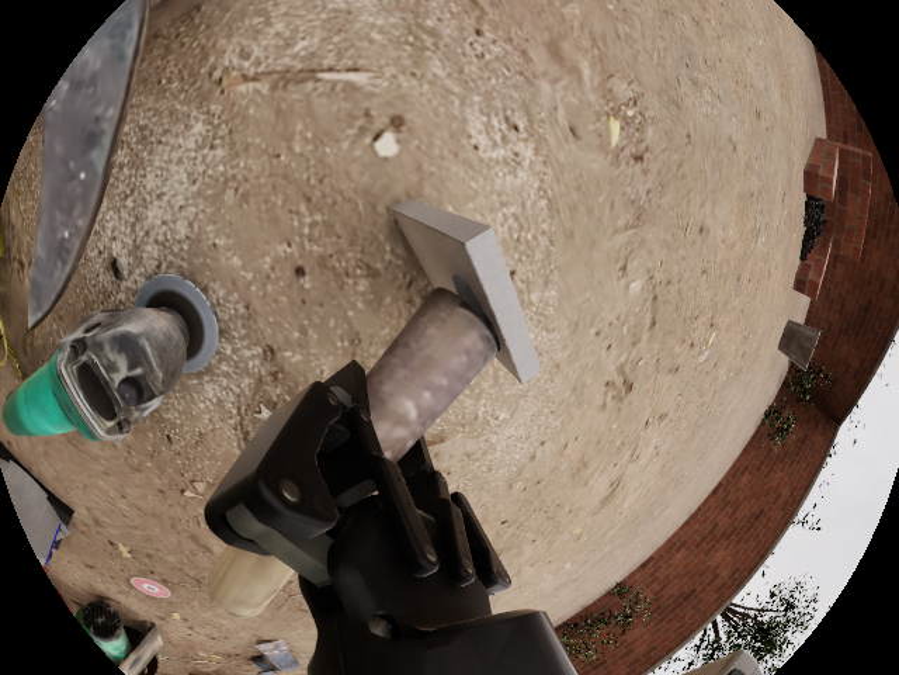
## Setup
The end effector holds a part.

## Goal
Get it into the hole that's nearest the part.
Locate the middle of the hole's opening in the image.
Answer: (476,313)
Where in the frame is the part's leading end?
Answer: (464,322)
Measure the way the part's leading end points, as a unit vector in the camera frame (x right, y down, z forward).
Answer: [0.61, -0.73, 0.31]
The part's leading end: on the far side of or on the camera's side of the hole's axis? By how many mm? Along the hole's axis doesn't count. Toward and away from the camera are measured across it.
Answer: Can't tell exactly from this view: somewhere between 11.0 mm to the camera's side and 5.0 mm to the far side. A closer look or another angle would help.
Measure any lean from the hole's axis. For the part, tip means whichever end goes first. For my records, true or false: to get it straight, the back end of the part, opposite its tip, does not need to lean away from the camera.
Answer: False
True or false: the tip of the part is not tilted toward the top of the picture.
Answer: False
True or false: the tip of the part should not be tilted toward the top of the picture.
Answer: True
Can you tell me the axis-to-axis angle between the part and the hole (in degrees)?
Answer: 20
